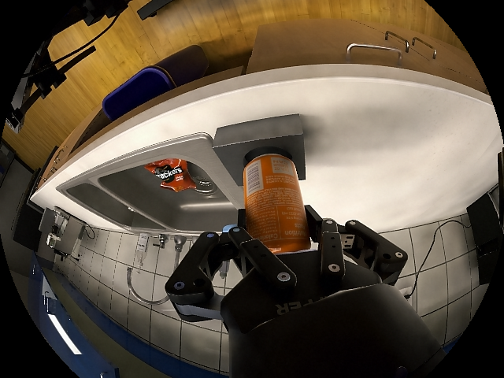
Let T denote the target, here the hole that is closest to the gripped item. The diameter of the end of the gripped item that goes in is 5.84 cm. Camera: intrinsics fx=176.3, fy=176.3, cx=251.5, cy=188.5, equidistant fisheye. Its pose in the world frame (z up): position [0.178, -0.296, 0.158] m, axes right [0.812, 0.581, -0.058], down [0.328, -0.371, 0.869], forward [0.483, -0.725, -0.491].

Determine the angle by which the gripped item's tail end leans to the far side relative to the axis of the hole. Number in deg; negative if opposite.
-1

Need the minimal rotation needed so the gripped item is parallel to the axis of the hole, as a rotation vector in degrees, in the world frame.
[5, -5, 0]

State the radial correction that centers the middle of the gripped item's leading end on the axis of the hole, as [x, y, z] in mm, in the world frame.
[-0.2, -0.6, 0.0]

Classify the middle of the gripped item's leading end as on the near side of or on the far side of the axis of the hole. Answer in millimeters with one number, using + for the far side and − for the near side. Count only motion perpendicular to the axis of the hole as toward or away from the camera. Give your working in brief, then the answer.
Leading end at (268, 167), hole at (268, 163)
Gap along the axis ≈ 5.4 mm
Pushed straight in, it lands at (268, 163)
Its miss has a component of 0.2 px to the near side
Scale that way ≈ 0.53 px/mm
Offset = 0.2 / 0.53 = 0.4 mm
Answer: -0.4

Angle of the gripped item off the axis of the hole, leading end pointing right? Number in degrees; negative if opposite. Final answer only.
-7

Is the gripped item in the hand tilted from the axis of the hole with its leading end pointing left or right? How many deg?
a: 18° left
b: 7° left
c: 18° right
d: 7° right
b

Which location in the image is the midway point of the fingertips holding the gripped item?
(274, 214)

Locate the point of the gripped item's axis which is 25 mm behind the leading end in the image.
(271, 186)

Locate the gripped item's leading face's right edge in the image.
(290, 165)

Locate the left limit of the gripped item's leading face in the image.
(247, 169)

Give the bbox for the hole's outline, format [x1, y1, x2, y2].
[242, 146, 293, 177]

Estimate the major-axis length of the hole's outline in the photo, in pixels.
51

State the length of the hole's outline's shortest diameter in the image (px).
32

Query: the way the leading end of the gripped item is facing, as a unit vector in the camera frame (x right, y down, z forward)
[-0.06, -0.86, 0.51]

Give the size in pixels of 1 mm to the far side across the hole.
0.5
